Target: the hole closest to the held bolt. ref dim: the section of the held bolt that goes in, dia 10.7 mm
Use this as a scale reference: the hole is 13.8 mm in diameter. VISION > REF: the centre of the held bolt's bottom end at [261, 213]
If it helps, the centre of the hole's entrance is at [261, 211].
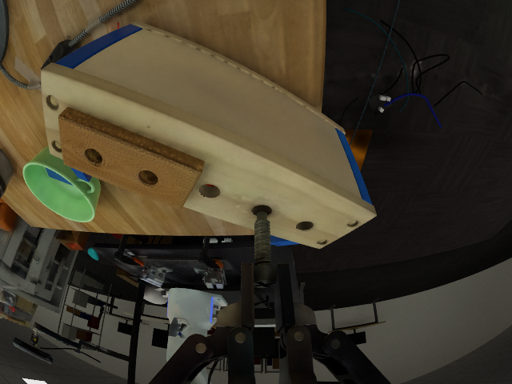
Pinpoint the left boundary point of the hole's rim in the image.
[251, 211]
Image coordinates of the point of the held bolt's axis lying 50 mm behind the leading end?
[263, 282]
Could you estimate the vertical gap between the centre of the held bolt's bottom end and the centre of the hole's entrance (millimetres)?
1.1 mm
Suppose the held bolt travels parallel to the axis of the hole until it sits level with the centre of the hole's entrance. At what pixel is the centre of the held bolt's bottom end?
[261, 212]
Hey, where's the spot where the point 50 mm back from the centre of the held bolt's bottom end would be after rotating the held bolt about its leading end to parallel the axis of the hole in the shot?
[261, 282]
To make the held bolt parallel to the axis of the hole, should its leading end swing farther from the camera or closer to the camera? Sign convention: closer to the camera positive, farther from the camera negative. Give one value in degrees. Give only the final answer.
-2
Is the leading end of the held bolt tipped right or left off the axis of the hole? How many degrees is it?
left, 1°
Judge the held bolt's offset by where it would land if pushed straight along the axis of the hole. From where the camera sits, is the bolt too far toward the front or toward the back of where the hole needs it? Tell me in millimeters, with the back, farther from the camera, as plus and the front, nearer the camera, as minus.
+1.9 mm
